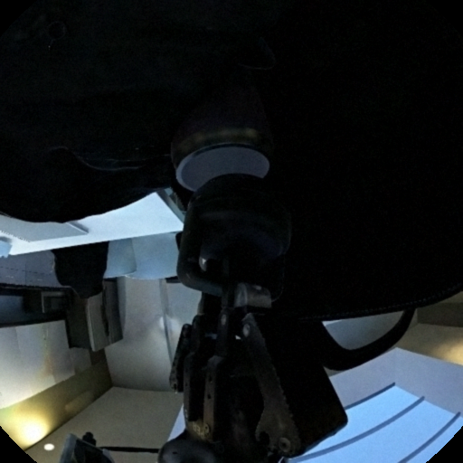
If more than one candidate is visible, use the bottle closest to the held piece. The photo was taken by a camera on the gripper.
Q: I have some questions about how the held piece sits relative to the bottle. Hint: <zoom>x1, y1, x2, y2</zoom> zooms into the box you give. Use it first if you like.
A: <zoom>150, 100, 320, 270</zoom>
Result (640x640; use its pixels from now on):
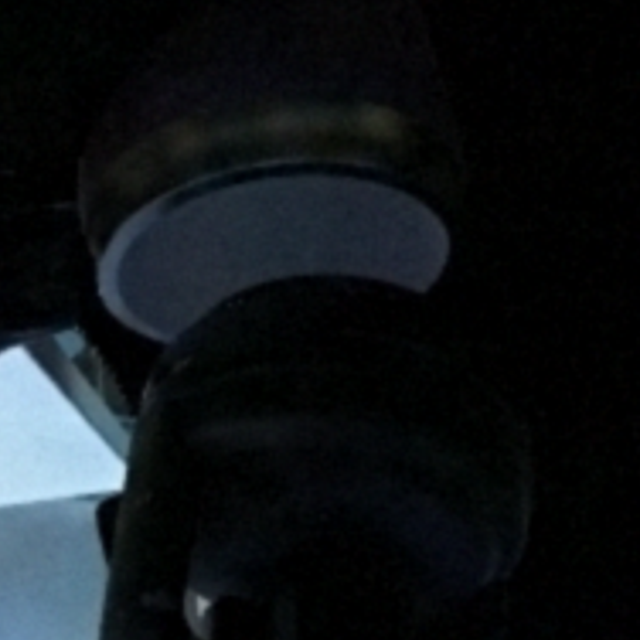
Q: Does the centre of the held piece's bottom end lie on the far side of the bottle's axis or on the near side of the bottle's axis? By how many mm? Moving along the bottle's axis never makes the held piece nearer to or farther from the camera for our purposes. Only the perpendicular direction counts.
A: far side, 7.5 mm
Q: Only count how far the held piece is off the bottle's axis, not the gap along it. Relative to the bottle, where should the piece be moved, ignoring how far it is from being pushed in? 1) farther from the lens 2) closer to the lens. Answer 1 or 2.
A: 2
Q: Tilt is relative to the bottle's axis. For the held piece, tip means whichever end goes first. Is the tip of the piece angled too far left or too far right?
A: Too far right
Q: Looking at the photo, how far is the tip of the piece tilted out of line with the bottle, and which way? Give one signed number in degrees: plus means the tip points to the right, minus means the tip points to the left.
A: 11.4°
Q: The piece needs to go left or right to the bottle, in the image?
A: Left
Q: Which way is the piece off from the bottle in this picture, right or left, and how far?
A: Right, 7.4 mm
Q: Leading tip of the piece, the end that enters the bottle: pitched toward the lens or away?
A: Away
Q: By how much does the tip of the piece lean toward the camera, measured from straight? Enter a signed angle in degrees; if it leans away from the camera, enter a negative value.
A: -21.1°
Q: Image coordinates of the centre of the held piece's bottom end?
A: (338, 403)
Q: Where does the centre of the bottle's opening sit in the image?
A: (283, 275)
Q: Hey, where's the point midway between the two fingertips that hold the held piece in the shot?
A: (299, 583)
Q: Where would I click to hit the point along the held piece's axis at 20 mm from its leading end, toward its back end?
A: (330, 483)
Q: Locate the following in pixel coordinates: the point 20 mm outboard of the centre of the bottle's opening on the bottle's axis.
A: (295, 361)
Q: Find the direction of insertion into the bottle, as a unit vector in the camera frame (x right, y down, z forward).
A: [-0.13, -0.96, 0.24]
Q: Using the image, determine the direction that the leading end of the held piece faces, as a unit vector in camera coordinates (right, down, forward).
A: [0.10, -0.83, 0.55]
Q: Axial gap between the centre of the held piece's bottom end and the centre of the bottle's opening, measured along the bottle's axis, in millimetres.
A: 27.6 mm
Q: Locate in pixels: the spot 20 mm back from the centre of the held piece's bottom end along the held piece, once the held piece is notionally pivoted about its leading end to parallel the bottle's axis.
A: (352, 497)
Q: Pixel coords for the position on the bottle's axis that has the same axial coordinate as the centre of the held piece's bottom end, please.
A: (300, 395)
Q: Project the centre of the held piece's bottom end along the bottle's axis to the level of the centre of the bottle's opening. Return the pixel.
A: (320, 286)
